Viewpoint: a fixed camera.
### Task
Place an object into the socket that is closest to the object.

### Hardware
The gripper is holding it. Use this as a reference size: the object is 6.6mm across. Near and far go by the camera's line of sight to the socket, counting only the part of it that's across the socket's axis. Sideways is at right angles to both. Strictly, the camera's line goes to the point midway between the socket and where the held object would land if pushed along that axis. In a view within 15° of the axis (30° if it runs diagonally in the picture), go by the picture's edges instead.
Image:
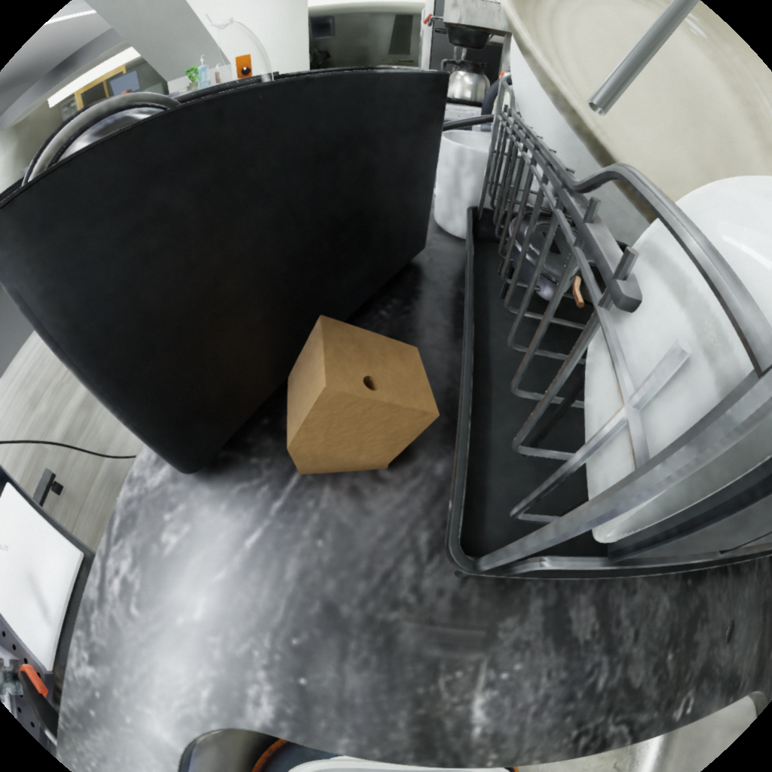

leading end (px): (595, 108)
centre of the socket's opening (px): (371, 383)
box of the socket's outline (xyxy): [363, 375, 380, 390]
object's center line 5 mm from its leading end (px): (604, 97)
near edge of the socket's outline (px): (367, 387)
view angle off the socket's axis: 52°
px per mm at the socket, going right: 2.6
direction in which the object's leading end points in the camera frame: [-0.53, 0.64, 0.56]
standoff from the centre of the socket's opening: 123.2 mm
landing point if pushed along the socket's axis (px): (377, 384)
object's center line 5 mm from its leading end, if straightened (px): (604, 97)
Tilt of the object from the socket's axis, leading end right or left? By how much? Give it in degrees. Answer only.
1° left
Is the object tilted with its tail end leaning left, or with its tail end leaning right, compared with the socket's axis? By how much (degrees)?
1° right
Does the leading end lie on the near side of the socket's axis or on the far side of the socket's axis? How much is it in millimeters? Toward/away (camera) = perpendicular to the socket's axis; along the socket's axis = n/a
1.8 mm to the far side
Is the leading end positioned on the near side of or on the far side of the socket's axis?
far side
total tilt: 3°
